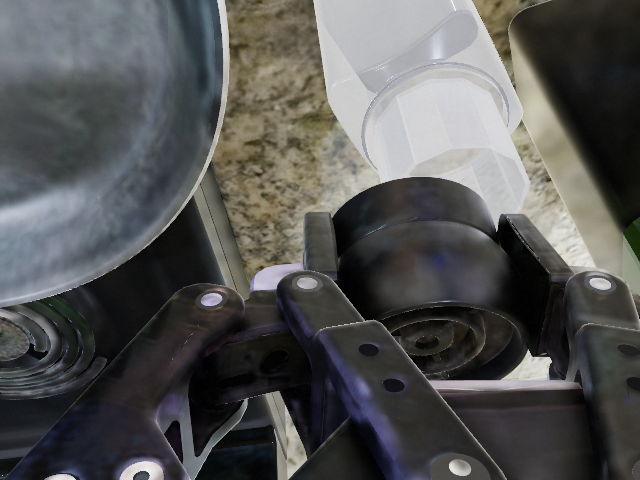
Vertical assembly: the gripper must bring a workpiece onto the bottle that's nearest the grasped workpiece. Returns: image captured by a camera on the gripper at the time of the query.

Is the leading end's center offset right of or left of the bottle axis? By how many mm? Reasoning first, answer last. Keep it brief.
Leading end at [407, 236], bottle at [457, 199]
Gap along the axis ≈ 10.2 mm
Pushed straight on, it lands at [402, 211]
Its miss has a component of 56.9 px left
Scale that way ≈ 3.49 px/mm
Offset = 56.9 / 3.49 = 16.3 mm
Final answer: Left, 16.3 mm
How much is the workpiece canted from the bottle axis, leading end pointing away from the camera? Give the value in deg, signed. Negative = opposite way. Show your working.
Leading end at [407, 236]
30 mm back along its center line: [424, 326]
If it were straight, that would be at [428, 323]
The difference has a component of 2.5 px away from the camera
At about 2.29 px/mm, that's 2.5 / 2.29 = 1.1 mm
Its rear end leans asin(1.1 / 30) = 2° that way, so its leading end points towards the camera
Final answer: -2
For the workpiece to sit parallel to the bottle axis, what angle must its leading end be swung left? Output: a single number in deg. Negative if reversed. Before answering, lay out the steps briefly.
Leading end at [407, 236]
30 mm back along its center line: [424, 326]
If it were straight, that would be at [428, 323]
The difference has a component of 4.8 px left
At about 4.02 px/mm, that's 4.8 / 4.02 = 1.2 mm
Its rear end leans asin(1.2 / 30) = 2° that way, so its leading end points right
Final answer: 2
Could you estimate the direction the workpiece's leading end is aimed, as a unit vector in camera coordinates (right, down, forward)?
[-0.05, -0.76, 0.65]
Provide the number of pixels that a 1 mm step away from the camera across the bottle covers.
2.4
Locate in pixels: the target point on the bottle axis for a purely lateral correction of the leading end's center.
[465, 224]
